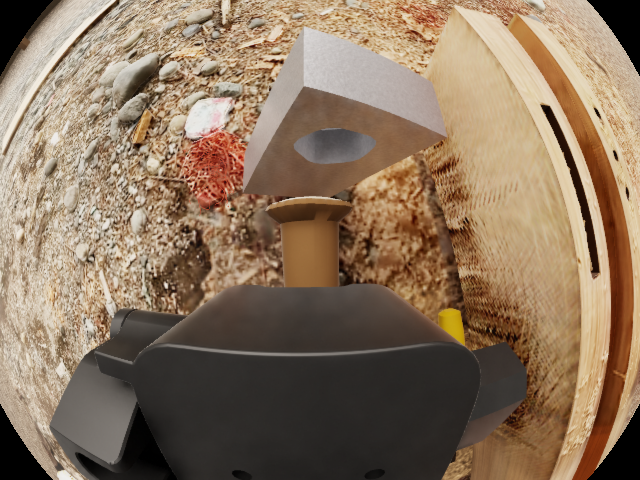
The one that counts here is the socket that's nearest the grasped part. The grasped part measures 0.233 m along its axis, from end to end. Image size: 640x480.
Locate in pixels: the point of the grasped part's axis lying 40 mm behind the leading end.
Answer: (310, 264)
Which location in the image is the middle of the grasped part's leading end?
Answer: (308, 200)
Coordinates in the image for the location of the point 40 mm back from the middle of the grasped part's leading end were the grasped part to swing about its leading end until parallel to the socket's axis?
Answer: (310, 264)
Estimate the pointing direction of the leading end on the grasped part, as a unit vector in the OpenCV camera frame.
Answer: [-0.04, -1.00, 0.04]
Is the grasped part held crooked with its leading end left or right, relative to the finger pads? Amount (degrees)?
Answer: left, 1 deg
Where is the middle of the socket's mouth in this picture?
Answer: (335, 148)
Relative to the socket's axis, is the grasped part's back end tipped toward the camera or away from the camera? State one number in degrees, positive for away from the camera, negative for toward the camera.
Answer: 3
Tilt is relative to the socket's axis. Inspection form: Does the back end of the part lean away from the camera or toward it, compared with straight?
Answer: The back end leans 3° away from the camera.
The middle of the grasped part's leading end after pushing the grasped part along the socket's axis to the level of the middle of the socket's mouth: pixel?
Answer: (307, 148)
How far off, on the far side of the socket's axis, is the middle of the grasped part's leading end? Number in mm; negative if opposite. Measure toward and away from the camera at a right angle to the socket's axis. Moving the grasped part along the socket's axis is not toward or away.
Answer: -1
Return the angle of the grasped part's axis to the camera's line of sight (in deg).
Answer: 78 deg
